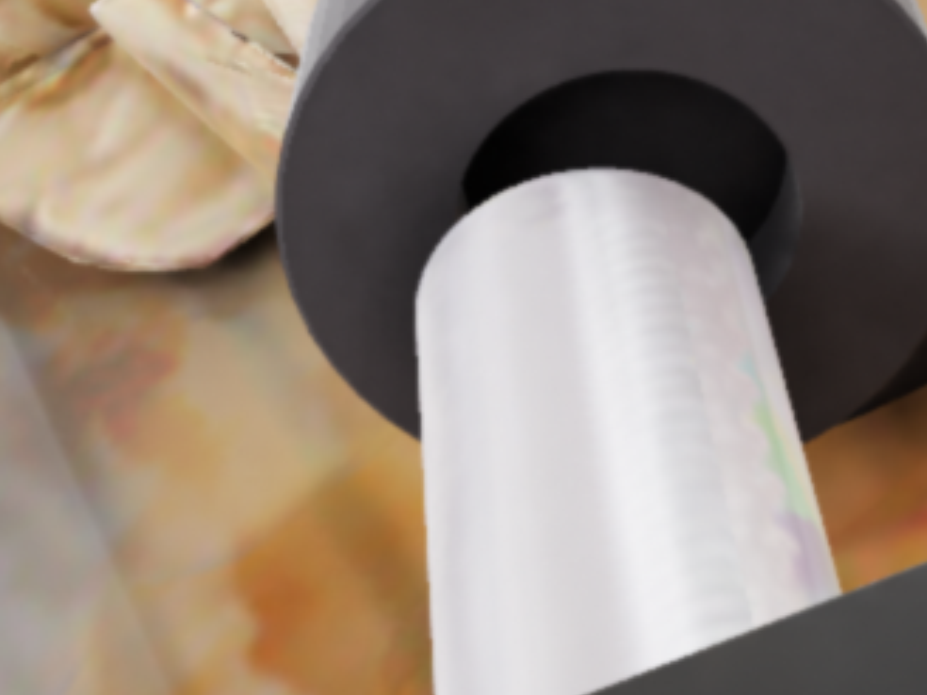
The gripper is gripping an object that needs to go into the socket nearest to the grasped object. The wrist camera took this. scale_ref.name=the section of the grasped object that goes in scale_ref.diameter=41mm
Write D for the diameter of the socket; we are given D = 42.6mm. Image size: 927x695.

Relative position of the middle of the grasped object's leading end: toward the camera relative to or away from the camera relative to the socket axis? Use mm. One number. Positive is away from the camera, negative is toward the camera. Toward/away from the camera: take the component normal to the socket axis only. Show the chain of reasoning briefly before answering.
Leading end at [586, 296], socket at [630, 223]
Gap along the axis ≈ 6.6 mm
Pushed straight in, it lands at [584, 266]
Its miss has a component of 40.1 px away from the camera
Scale that way ≈ 6.8 px/mm
Offset = 40.1 / 6.8 = 5.9 mm
Final answer: 5.9

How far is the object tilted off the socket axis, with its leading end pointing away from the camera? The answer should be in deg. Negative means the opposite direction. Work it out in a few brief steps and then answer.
If it were straight, the object would be seen about 34° from end-on
It's seen about 42° from end-on
Its back end leans 42 - 34 = 8° away from the camera, so its leading end points toward the camera
Final answer: -8

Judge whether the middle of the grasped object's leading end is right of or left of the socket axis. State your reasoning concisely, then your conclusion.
Leading end at [586, 296], socket at [630, 223]
Gap along the axis ≈ 6.6 mm
Pushed straight in, it lands at [584, 266]
Its miss has a component of 48.2 px left
Scale that way ≈ 8.1 px/mm
Offset = 48.2 / 8.1 = 6.0 mm
Final answer: Left
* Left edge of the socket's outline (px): [456, 236]
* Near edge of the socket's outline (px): [620, 70]
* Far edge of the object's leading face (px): [594, 415]
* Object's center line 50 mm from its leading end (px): [639, 628]
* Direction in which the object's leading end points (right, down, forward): [-0.16, -0.59, 0.79]
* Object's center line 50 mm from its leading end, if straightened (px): [601, 583]
